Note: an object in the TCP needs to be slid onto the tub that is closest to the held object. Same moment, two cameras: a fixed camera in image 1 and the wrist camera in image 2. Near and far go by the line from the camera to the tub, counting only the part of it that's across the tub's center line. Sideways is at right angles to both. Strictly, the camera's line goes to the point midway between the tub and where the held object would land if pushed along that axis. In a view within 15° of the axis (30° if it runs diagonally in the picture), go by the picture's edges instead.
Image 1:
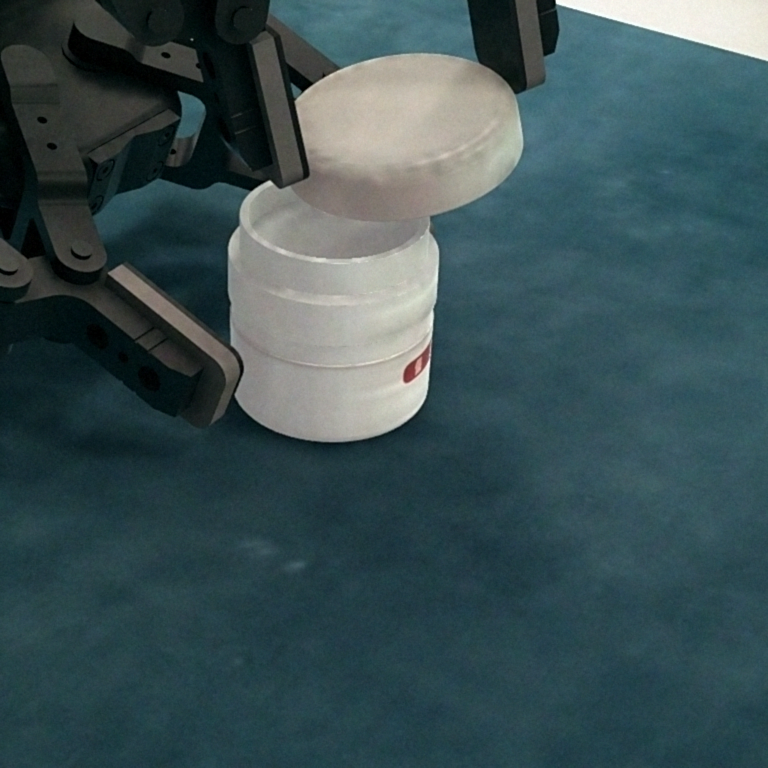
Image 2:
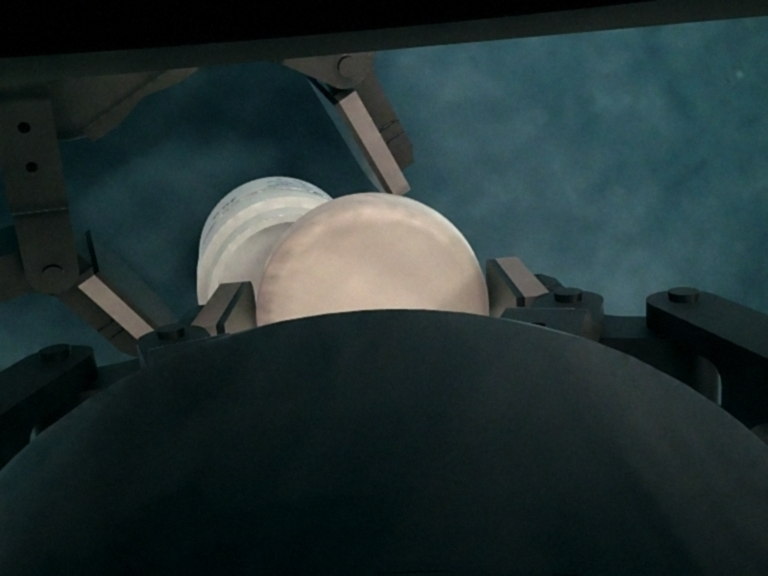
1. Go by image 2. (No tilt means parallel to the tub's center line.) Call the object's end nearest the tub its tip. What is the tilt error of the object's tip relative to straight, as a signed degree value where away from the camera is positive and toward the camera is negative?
+5°
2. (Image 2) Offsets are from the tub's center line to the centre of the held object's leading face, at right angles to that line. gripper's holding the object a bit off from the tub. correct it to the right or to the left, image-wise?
to the left
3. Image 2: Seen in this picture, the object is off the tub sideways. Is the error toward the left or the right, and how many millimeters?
Toward the right, 16 mm
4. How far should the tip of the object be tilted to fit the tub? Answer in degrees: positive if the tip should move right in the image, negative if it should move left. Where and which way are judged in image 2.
-10°
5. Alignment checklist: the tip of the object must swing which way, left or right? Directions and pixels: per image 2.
left
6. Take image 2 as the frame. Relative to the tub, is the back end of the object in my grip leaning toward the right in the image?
No
